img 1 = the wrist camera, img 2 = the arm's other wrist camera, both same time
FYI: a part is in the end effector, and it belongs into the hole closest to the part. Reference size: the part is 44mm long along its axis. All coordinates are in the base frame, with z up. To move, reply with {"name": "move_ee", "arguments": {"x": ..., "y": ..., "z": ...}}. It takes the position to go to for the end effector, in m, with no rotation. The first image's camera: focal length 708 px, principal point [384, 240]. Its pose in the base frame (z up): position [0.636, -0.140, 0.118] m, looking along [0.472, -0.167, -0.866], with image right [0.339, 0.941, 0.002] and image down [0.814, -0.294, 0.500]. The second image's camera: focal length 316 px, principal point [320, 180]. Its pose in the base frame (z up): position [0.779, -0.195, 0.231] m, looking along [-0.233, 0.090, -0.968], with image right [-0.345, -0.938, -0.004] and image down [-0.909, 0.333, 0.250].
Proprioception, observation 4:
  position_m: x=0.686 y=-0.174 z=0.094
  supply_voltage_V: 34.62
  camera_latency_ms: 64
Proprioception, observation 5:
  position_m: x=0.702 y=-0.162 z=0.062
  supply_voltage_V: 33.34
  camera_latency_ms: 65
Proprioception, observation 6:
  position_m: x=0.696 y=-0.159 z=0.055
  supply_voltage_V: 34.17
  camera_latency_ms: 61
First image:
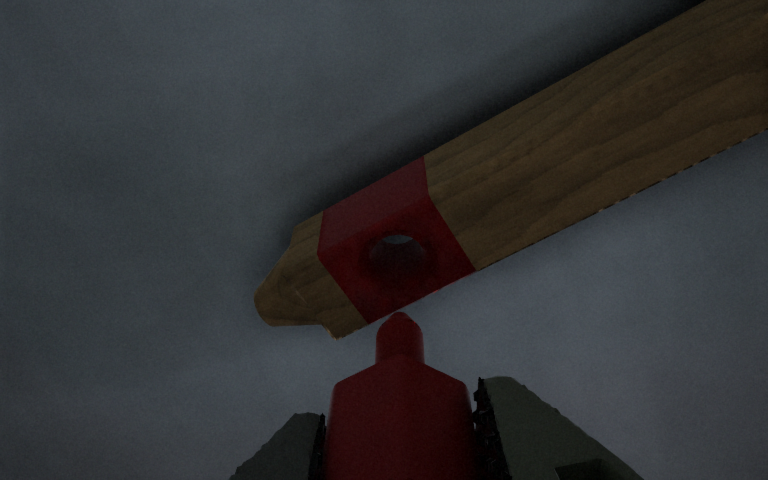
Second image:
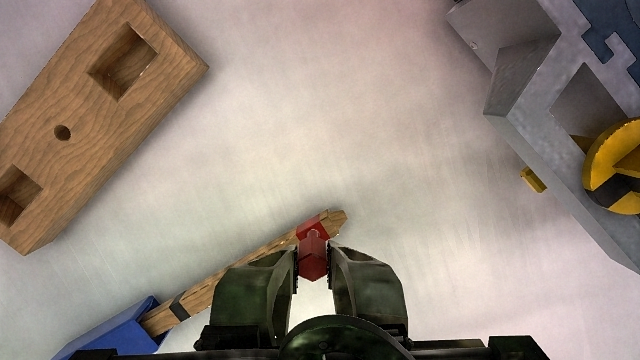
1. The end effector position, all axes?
x=0.696 y=-0.159 z=0.055

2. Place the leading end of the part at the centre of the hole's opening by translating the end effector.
{"name": "move_ee", "arguments": {"x": 0.690, "y": -0.157, "z": 0.050}}

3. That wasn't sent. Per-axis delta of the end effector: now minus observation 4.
x=0.010 y=0.015 z=-0.039

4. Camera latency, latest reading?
61 ms
